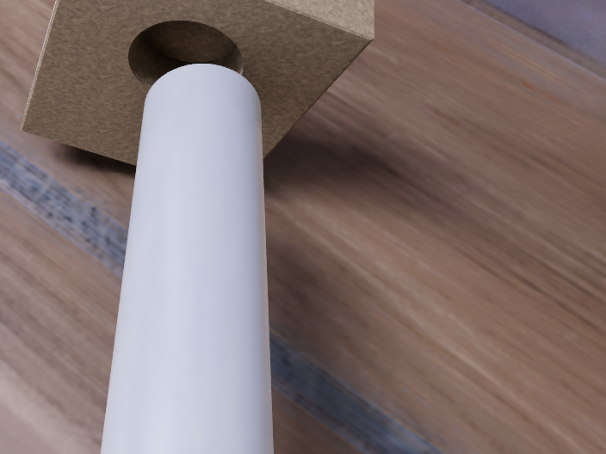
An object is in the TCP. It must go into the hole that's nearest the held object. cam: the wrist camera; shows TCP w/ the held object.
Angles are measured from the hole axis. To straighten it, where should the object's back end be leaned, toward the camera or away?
It should be leaned away from the camera.
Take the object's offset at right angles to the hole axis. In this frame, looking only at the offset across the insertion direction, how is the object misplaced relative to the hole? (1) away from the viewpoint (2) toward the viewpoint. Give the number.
2
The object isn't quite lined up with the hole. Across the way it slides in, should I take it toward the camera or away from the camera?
away
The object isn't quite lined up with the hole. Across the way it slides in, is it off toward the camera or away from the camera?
toward
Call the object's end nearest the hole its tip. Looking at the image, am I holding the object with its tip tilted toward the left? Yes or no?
Yes
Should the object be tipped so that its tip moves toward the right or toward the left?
Its tip should move toward the right.
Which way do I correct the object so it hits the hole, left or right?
left
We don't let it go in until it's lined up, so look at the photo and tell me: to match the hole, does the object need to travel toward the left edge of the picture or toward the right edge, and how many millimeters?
Toward the left edge, 8.5 mm
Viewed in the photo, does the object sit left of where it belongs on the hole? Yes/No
No
